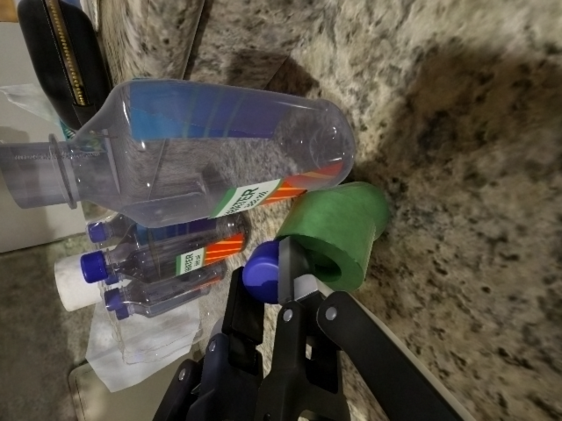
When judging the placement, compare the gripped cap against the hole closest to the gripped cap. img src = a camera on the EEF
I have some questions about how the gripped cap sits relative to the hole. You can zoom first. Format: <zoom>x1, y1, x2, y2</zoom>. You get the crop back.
<zoom>220, 160, 390, 330</zoom>
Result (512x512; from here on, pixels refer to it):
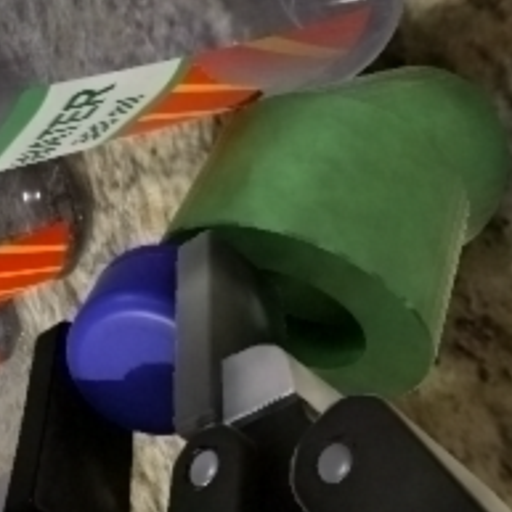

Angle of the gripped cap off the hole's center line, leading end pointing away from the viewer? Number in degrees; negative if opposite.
28

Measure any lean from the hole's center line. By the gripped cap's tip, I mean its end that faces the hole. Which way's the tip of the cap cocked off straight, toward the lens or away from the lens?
Away
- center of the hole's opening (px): (282, 320)
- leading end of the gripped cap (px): (170, 313)
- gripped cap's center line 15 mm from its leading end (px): (149, 360)
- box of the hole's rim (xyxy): [206, 267, 365, 368]
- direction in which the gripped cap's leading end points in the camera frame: [0.23, -0.36, 0.91]
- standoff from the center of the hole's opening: 10 mm
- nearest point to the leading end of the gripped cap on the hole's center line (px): (266, 361)
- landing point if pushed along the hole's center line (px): (189, 274)
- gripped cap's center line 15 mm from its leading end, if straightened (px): (135, 381)
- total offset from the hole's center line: 20 mm
